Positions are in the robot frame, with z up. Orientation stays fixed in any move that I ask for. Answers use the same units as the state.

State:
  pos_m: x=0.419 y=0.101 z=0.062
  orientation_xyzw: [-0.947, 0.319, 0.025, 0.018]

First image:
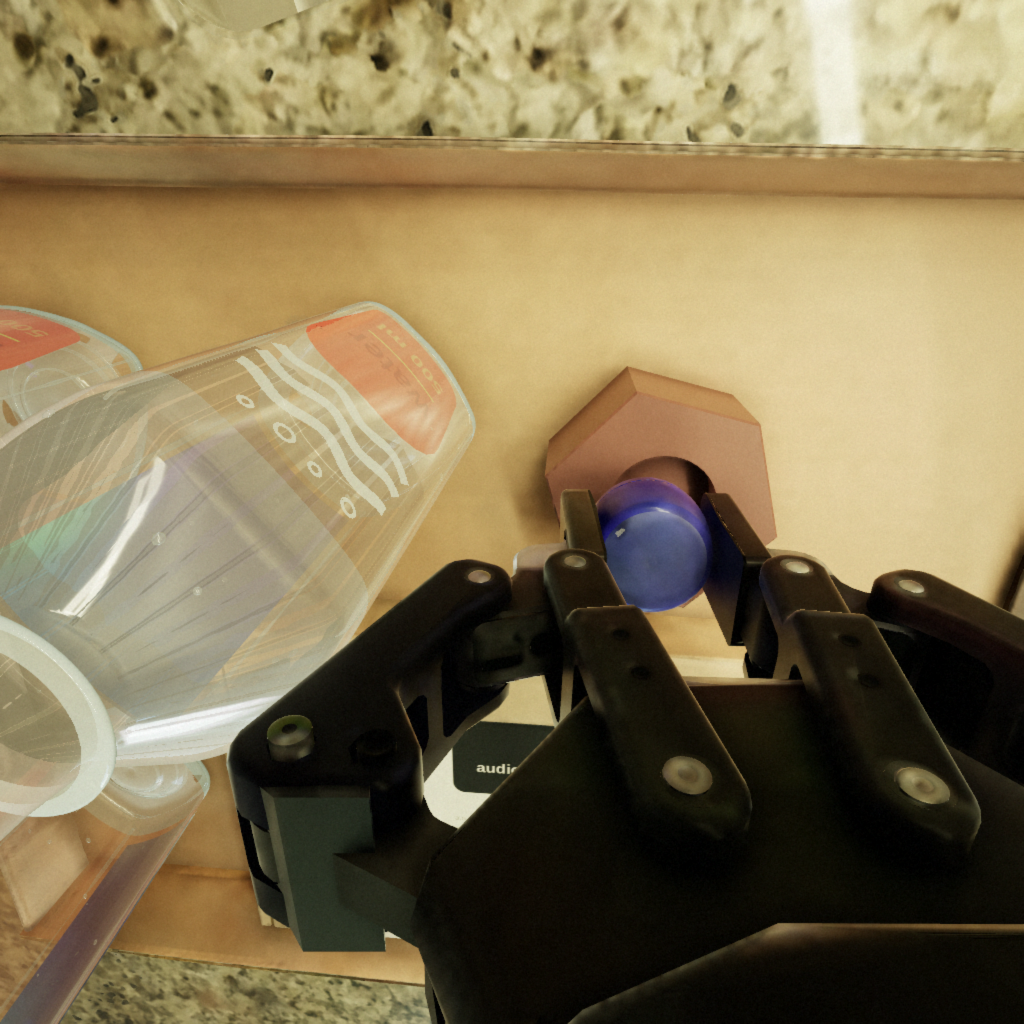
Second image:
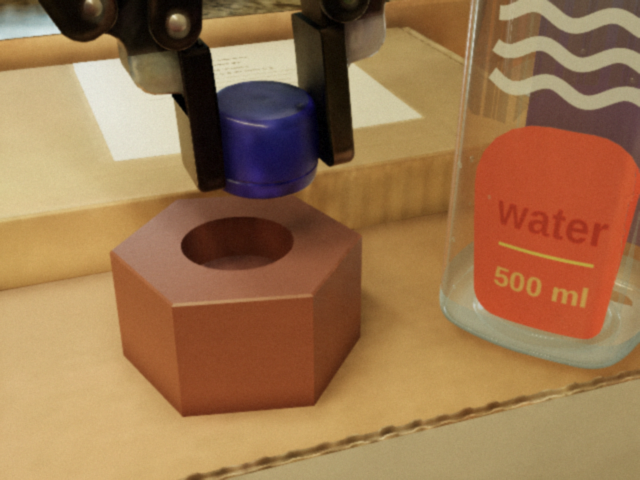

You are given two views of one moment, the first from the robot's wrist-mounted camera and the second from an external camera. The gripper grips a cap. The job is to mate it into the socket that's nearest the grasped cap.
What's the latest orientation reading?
[-0.947, 0.319, 0.025, 0.018]
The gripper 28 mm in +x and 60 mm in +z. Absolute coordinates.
x=0.447 y=0.101 z=0.122
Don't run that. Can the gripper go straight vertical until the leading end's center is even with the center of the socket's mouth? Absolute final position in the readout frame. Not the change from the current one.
x=0.419 y=0.101 z=0.041
